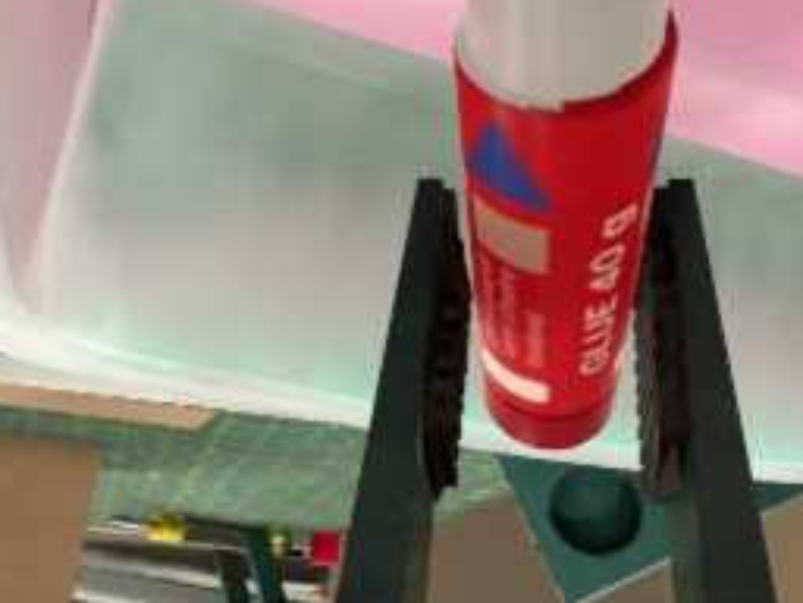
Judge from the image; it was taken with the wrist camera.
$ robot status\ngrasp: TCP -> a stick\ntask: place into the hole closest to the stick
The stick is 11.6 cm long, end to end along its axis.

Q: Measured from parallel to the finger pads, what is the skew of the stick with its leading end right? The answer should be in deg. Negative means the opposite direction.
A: 2.8

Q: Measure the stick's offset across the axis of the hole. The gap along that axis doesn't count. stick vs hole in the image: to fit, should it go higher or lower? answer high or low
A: low

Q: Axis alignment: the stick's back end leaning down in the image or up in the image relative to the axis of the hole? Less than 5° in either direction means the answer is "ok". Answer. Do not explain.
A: Up

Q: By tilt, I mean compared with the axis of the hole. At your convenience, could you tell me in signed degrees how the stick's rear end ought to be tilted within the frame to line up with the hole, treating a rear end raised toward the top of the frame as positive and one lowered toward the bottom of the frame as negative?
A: -12.0°
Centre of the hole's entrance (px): (593, 505)
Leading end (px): (548, 390)
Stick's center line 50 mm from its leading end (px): (539, 235)
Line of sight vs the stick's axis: 30.0°
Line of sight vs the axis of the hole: 10.6°
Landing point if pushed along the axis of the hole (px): (561, 490)
